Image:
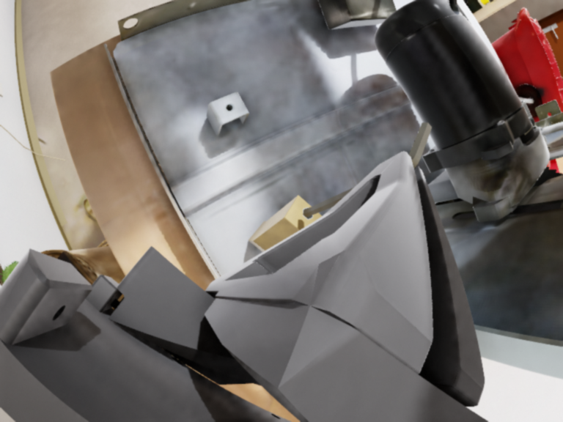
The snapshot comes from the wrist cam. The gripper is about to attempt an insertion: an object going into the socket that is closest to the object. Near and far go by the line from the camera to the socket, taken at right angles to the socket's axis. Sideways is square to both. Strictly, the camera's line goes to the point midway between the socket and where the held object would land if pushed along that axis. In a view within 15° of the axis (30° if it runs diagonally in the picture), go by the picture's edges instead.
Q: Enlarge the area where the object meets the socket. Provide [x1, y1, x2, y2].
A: [250, 160, 350, 260]
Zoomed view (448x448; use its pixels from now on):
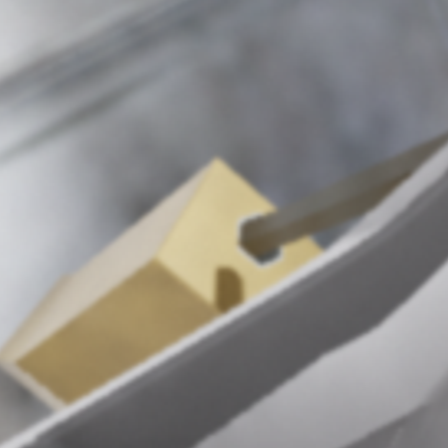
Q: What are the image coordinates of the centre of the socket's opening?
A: (260, 239)
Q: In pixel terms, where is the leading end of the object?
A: (254, 238)
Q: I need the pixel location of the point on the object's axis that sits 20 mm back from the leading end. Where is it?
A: (330, 205)
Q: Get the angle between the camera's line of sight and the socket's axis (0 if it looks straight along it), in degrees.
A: 44
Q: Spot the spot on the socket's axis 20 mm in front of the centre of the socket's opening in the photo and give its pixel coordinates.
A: (346, 180)
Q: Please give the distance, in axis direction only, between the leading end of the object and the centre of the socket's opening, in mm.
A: 7.6
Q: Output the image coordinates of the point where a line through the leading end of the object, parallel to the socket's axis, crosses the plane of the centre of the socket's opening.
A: (223, 260)
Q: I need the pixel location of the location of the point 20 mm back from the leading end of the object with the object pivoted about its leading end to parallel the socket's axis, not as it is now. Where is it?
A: (346, 174)
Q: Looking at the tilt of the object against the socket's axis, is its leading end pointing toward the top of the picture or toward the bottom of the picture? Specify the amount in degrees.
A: 6 degrees up
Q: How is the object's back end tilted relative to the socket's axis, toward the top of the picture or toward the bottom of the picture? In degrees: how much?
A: 6 degrees down
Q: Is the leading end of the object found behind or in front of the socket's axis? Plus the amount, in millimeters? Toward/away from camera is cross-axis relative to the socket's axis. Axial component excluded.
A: 8.2 mm in front
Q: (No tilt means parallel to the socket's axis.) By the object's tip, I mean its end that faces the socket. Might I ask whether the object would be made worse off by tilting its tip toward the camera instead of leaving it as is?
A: No
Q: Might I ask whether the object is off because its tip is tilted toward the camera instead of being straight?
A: No
